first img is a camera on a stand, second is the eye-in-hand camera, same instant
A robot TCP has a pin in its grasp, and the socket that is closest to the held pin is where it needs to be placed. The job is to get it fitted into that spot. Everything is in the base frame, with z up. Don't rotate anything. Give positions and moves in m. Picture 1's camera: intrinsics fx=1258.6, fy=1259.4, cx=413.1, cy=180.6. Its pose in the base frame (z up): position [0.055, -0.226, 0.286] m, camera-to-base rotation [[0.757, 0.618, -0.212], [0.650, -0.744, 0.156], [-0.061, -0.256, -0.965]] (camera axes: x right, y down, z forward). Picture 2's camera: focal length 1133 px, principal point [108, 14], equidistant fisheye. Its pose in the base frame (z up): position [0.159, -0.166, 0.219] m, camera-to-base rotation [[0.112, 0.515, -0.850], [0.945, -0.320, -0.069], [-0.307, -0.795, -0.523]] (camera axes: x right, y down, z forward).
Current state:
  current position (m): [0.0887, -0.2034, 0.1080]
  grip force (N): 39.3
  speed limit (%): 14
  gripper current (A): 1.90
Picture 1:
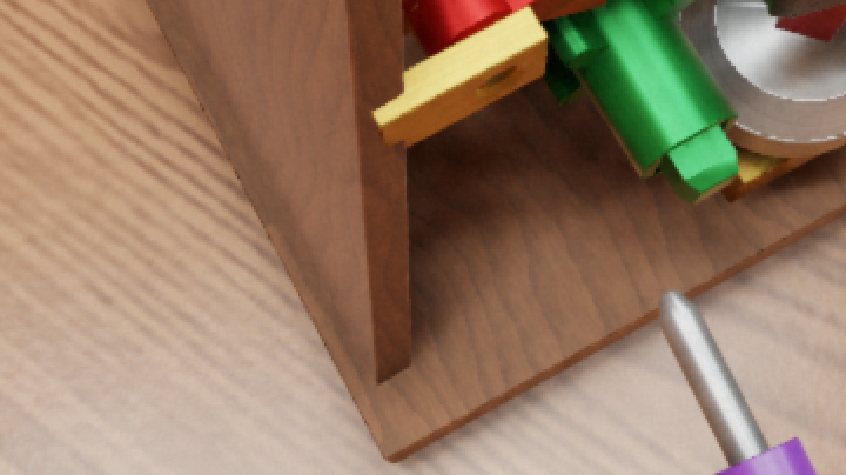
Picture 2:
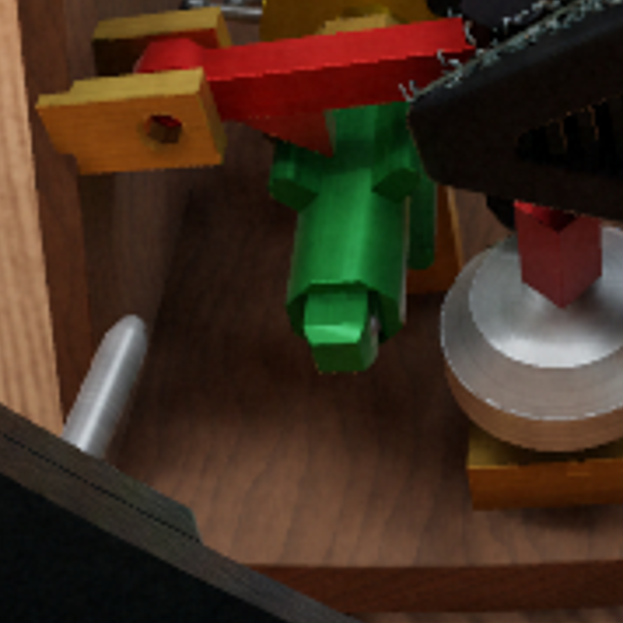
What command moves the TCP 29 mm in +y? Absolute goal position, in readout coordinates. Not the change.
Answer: [0.0887, -0.1744, 0.1080]
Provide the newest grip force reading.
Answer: 39.3 N
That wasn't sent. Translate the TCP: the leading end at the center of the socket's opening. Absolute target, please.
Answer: [0.0501, -0.1936, 0.1071]
